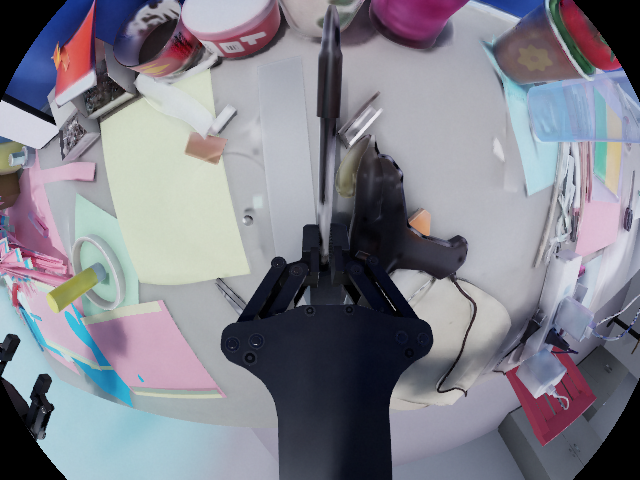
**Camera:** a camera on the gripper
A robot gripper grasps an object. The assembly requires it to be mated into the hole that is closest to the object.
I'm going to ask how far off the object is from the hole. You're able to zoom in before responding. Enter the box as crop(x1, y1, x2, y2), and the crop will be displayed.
crop(260, 200, 360, 300)
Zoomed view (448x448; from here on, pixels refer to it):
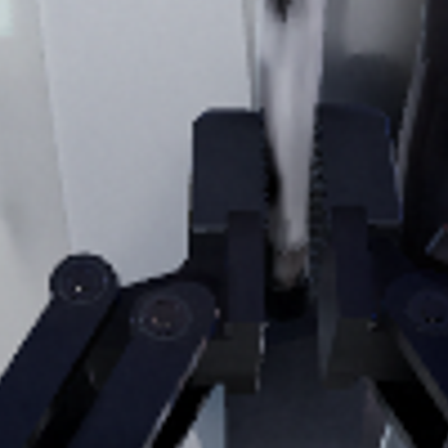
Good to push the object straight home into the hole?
Not yet. Shift the object 0.0005 m right and 0.0030 m away from the camera. Then push it straight in.
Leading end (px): [280, 275]
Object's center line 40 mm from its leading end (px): [290, 26]
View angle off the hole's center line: 45 deg
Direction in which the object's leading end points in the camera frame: [-0.02, 0.79, 0.61]
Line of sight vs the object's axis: 47 deg
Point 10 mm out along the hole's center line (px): [284, 249]
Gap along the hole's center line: 0.0076 m
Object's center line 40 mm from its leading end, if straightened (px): [288, 27]
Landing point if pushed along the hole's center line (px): [278, 314]
